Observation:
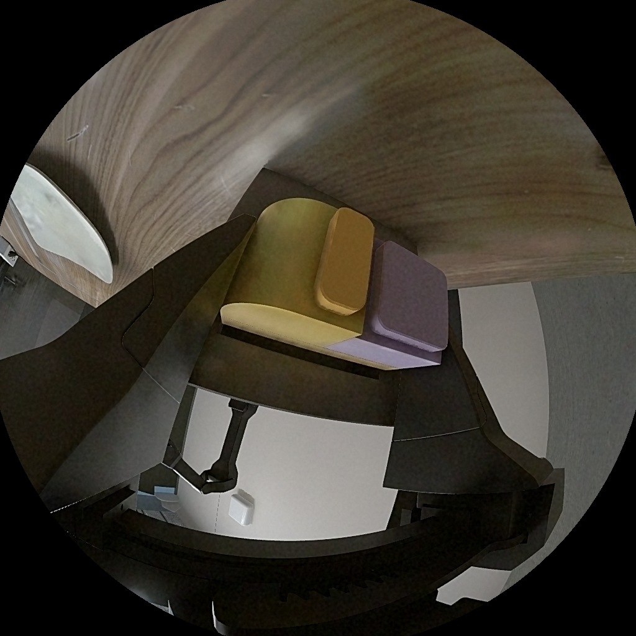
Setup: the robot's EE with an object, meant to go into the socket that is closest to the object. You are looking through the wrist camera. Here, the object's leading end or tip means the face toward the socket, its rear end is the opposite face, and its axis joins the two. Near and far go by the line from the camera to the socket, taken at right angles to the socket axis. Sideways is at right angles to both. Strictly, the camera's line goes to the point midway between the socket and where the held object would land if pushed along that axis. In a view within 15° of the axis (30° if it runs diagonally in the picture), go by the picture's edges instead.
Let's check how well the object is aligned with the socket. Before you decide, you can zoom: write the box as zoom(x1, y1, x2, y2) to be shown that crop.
zoom(130, 170, 430, 470)
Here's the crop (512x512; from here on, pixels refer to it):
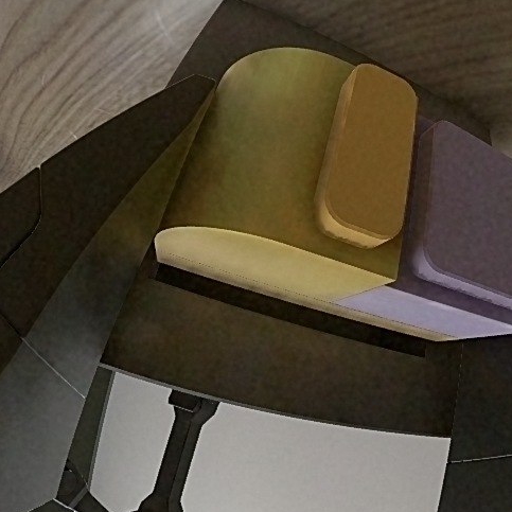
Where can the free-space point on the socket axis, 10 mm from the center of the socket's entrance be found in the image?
[337, 239]
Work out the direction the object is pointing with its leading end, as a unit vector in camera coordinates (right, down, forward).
[-0.36, 0.24, 0.90]
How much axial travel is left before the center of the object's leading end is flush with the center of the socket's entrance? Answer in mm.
3.7 mm
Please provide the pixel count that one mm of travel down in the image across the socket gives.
4.5
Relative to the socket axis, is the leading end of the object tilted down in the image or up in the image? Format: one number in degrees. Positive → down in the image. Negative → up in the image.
-1
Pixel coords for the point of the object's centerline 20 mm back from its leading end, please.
[371, 204]
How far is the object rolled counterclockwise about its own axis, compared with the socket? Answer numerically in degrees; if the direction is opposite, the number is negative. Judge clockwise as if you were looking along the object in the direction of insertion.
0
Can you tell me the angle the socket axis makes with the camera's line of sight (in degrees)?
30
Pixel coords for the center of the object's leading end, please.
[327, 237]
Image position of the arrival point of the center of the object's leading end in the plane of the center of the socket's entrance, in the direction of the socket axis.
[320, 242]
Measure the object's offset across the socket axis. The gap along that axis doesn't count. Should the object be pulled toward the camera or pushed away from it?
pulled
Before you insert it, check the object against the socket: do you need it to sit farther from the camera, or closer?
Closer
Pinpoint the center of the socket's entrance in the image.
[316, 254]
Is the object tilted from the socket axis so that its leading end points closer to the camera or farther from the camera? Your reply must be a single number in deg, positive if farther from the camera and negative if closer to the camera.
5
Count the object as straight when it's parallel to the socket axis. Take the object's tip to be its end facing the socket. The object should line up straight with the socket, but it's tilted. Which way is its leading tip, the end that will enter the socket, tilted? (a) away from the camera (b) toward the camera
a
